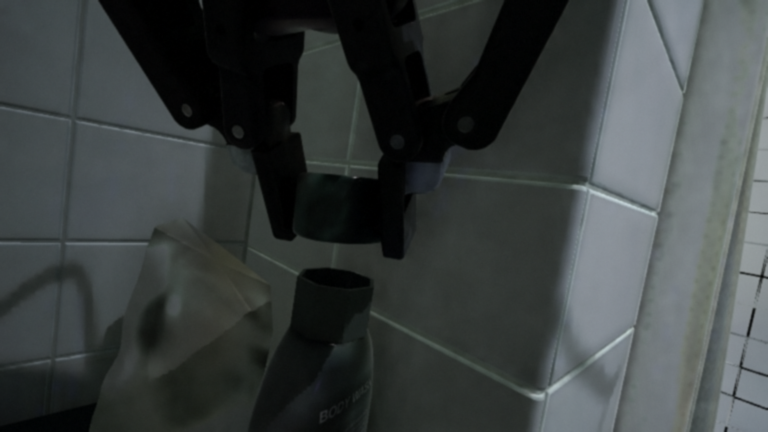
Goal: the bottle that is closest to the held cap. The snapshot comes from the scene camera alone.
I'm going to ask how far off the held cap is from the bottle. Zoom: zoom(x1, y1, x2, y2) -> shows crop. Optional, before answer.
zoom(260, 160, 430, 330)
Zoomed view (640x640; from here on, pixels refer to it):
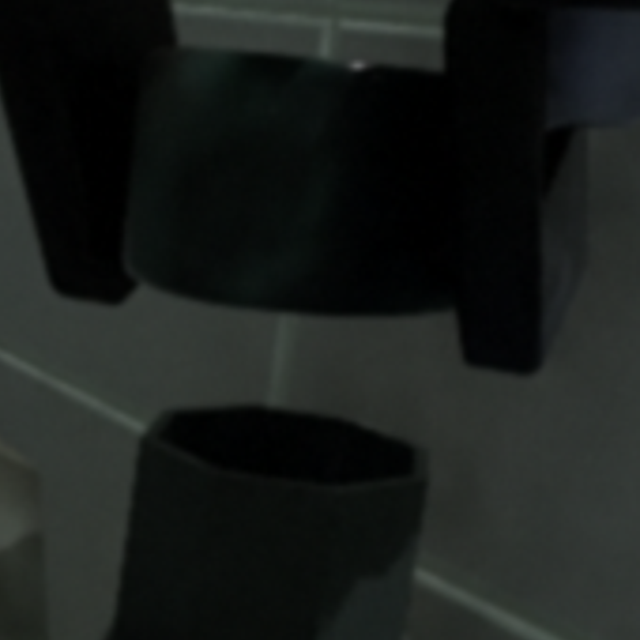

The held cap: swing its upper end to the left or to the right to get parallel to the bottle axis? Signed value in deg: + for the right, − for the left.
3

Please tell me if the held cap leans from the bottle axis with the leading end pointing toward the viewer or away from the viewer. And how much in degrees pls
Toward, 1°

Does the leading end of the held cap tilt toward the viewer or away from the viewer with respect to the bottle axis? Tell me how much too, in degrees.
Toward, 1°

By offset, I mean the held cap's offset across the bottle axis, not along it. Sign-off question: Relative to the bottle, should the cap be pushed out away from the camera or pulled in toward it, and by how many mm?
Out away from the camera, 4.0 mm

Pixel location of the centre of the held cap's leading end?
(303, 291)

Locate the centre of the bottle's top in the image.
(289, 441)

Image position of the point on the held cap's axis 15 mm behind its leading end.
(317, 144)

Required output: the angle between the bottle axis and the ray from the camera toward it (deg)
75°

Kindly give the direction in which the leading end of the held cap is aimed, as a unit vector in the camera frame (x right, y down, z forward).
[-0.10, 0.99, 0.06]

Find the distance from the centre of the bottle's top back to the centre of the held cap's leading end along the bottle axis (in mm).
16.7 mm

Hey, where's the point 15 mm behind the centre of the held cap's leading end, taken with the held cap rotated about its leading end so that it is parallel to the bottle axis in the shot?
(324, 145)

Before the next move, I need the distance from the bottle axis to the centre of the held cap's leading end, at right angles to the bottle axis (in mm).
4.1 mm
